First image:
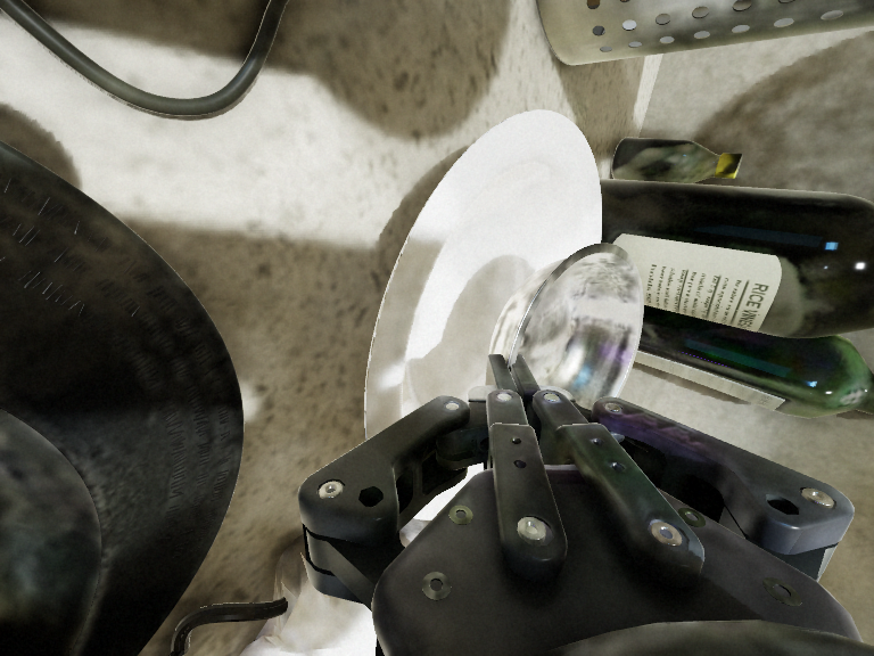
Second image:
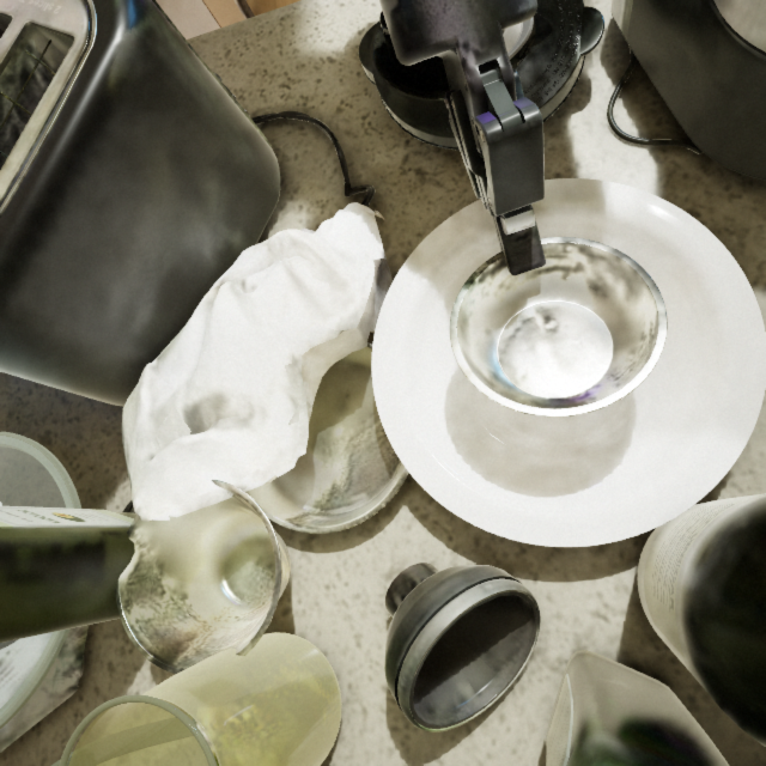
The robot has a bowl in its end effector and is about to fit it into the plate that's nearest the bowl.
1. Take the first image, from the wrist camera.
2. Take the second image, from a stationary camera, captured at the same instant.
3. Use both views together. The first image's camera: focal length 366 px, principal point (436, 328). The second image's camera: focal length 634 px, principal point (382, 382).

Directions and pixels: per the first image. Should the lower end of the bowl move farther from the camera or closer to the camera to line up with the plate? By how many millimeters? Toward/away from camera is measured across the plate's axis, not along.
0.8 mm closer
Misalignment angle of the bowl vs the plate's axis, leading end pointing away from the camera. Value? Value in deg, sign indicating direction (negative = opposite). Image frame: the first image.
14
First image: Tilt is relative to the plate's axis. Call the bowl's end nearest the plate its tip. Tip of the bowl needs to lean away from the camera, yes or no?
No
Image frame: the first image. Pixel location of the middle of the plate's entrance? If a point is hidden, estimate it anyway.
(520, 335)
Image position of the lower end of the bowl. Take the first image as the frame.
(535, 340)
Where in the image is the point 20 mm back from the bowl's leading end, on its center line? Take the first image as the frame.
(565, 350)
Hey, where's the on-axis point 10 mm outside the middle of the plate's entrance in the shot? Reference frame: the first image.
(536, 341)
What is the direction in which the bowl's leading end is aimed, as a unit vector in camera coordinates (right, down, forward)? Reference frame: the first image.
[-0.58, -0.26, 0.77]
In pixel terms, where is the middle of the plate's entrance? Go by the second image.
(553, 351)
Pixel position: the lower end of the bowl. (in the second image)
(553, 348)
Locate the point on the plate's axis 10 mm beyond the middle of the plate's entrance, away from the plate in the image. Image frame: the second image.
(553, 346)
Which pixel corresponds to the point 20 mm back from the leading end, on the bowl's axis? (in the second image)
(553, 331)
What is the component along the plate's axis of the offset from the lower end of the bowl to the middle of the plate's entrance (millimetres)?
9.4
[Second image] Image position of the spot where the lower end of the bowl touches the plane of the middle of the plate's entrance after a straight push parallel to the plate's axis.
(554, 352)
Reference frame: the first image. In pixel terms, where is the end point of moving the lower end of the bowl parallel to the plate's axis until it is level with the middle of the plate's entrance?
(521, 335)
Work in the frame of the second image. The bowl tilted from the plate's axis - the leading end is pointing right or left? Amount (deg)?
1° left
